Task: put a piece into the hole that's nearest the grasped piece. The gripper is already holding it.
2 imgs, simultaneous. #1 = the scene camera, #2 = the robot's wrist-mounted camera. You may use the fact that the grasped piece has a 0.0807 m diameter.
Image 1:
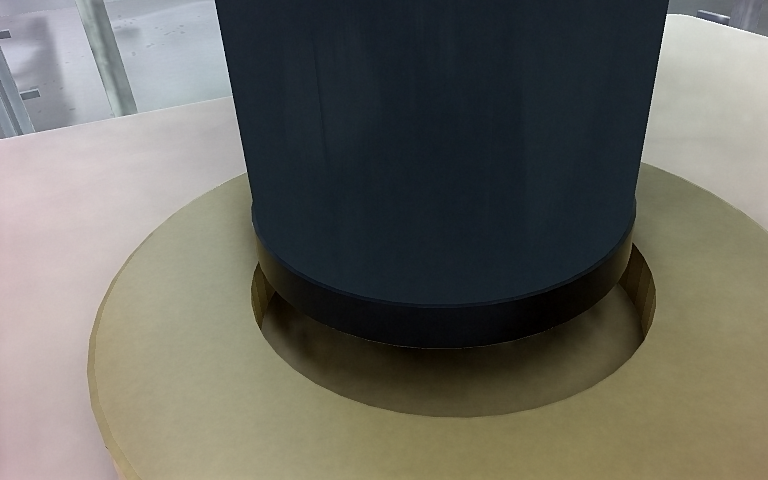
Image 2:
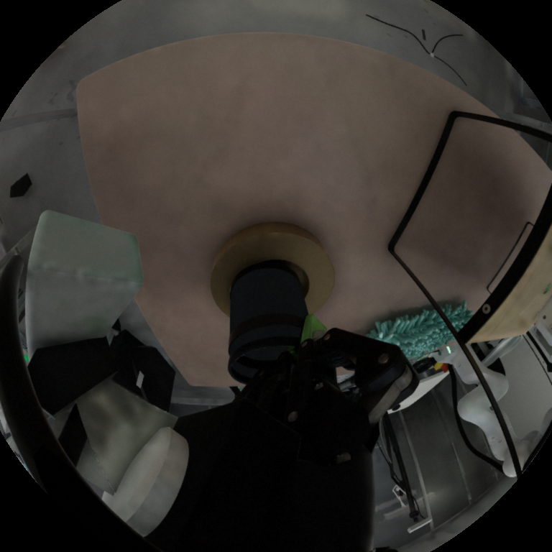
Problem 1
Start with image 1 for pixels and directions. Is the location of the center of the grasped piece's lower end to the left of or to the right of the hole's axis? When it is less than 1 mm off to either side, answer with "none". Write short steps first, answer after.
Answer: Leading end at (439, 224), hole at (447, 265)
Gap along the axis ≈ 4.2 mm
Pushed straight in, it lands at (439, 240)
Its miss has a component of 8.3 px to the left
Scale that way ≈ 4.55 px/mm
Offset = 8.3 / 4.55 = 1.8 mm
=> left

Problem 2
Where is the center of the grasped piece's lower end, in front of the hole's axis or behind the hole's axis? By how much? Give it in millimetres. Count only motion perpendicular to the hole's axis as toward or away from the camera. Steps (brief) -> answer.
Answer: Image 1: leading end at (439, 224), hole at (447, 265)
Image 2: leading end at (265, 290), hole at (273, 289)
Let g be the gap along the axis, d the offset away from image 1's camera, and s the offset to the right in image 1
s ≈ -1.8 mm
In image 1 it looks 9.1 mm out along the axis: 0.81 g + 0.58 d = 9.1
In image 2 it looks -0.1 mm out along the axis: 0.67 g - 0.41 d - 0.62 s = -0.1
Solving: g = 4.2 mm, d = 9.8 mm
=> behind, 9.8 mm

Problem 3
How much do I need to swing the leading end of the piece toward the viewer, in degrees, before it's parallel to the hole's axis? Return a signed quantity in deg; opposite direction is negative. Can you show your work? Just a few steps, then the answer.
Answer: Leading end at (439, 224)
30 mm back along its center line: (437, 97)
If it were straight, that would be at (438, 96)
The difference has a component of 1.4 px toward the viewer
At about 1.83 px/mm, that's 1.4 / 1.83 = 0.8 mm
Its tail end leans asin(0.8 / 30) = 2° that way, so its leading end points away from the viewer
=> 2
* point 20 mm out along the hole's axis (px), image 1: (447, 183)
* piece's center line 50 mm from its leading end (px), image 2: (270, 325)
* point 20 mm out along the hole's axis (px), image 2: (275, 301)
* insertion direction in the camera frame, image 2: [-0.10, -0.62, 0.78]
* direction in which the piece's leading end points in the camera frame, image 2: [-0.12, -0.63, 0.77]
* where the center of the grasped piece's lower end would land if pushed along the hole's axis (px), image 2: (265, 288)
